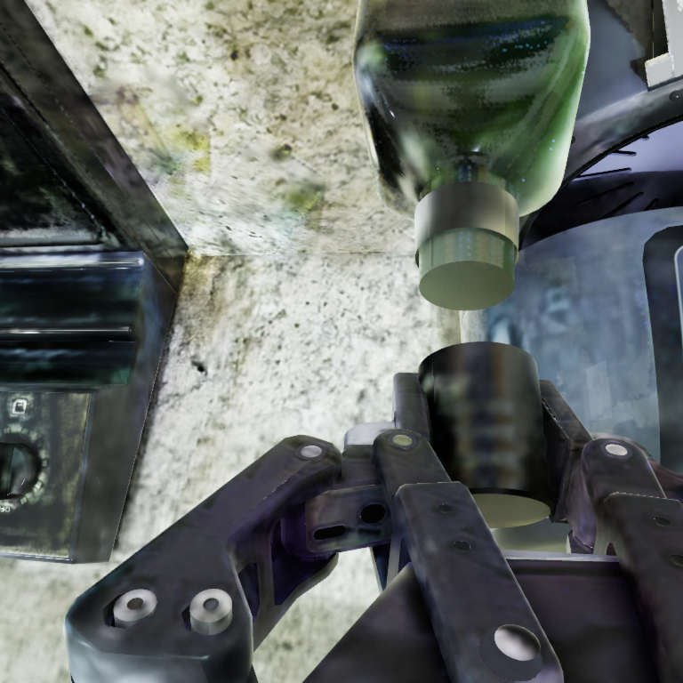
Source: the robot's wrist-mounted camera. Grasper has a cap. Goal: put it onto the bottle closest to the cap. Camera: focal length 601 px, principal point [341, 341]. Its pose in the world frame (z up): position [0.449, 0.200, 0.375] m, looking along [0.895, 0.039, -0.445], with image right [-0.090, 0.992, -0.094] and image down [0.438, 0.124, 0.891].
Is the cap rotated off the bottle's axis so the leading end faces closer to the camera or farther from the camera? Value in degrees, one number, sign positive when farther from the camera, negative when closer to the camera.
4
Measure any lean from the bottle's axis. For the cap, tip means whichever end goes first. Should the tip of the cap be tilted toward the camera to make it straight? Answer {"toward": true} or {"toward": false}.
{"toward": true}
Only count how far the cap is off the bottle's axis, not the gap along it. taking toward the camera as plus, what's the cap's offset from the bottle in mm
+4 mm
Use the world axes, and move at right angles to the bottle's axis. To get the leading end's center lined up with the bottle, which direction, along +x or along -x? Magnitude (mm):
5 mm +x
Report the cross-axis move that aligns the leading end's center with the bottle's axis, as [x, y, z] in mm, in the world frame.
[4.8, -1.5, 0.0]
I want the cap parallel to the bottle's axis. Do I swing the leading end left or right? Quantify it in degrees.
3 degrees right
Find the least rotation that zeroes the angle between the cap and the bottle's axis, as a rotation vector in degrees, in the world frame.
[2, 5, 0]
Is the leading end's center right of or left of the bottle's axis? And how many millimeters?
3 mm right
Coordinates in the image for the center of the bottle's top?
[465, 287]
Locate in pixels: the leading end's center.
[476, 371]
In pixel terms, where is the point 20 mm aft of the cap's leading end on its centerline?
[481, 442]
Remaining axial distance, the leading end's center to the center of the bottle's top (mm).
29 mm
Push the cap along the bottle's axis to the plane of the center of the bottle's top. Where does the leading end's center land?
[475, 279]
